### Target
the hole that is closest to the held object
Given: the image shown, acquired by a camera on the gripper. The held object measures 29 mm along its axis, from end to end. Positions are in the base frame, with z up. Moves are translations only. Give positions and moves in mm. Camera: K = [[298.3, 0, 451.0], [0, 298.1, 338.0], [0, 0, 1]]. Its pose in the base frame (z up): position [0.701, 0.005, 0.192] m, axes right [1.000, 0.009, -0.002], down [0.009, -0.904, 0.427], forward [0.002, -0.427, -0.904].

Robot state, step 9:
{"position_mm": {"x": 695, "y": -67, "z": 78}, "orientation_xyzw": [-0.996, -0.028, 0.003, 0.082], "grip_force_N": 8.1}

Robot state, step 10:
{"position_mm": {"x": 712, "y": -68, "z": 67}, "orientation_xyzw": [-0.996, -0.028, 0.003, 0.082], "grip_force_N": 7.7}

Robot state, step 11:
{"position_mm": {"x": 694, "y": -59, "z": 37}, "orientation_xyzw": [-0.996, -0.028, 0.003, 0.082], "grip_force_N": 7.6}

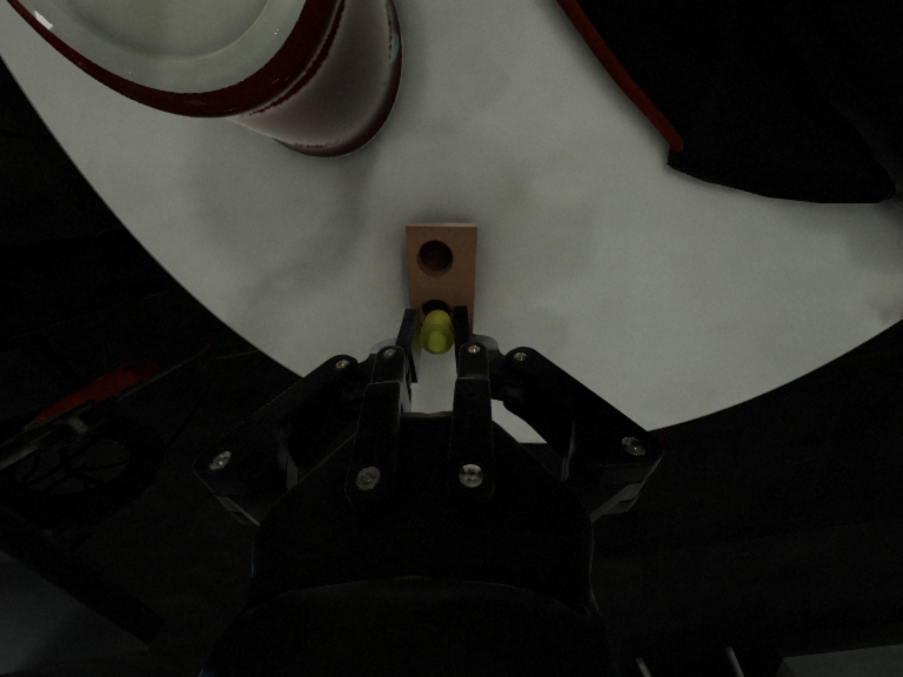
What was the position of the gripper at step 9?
{"x": 695, "y": -67, "z": 78}
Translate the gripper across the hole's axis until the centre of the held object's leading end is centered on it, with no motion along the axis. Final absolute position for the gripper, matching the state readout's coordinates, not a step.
{"x": 692, "y": -56, "z": 37}
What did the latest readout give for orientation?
[-0.996, -0.028, 0.003, 0.082]
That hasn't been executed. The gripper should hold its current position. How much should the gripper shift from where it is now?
{"x": 0, "y": 0, "z": 0}
